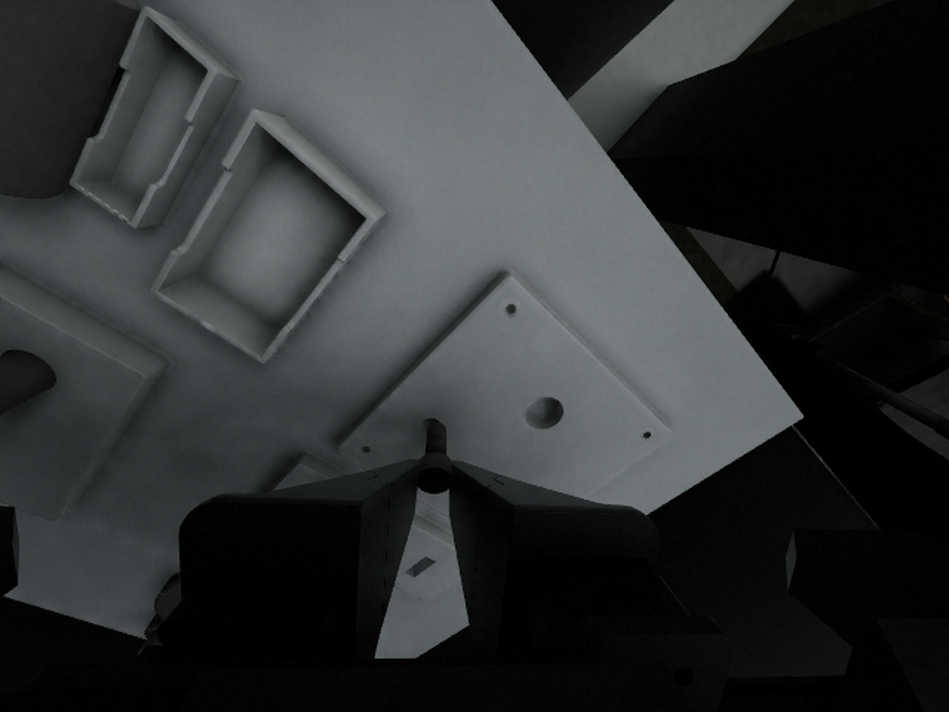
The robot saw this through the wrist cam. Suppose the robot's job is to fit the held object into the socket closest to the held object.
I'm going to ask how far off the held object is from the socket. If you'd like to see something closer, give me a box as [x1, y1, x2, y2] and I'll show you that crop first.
[360, 380, 510, 530]
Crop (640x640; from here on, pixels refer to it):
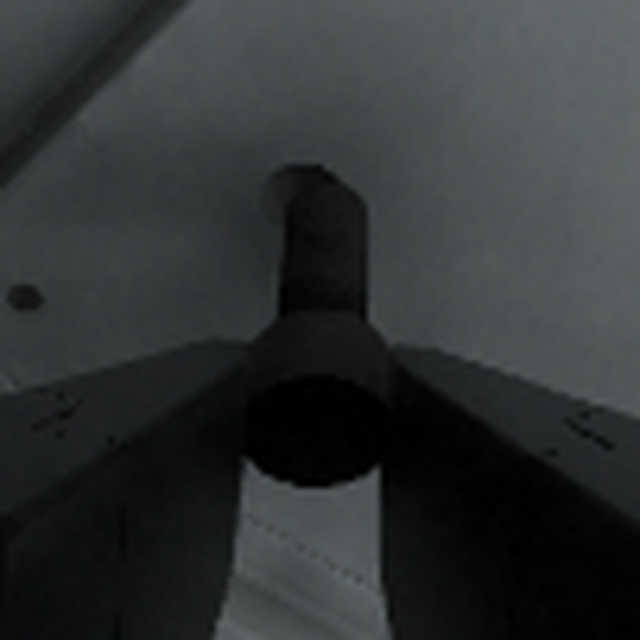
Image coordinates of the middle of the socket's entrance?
[302, 201]
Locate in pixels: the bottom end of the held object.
[327, 216]
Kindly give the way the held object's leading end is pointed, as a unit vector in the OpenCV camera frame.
[-0.06, -0.44, 0.89]
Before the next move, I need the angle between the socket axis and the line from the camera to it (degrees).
39°
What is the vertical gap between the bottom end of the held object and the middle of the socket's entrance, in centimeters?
0.55 cm
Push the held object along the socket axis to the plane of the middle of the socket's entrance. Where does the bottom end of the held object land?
[330, 181]
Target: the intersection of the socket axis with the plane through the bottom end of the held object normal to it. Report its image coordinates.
[298, 236]
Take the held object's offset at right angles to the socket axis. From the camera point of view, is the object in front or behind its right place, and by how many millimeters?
In front, 2.8 mm
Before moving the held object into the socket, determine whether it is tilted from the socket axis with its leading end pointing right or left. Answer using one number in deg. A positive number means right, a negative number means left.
-1
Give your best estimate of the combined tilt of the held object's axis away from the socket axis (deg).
2°
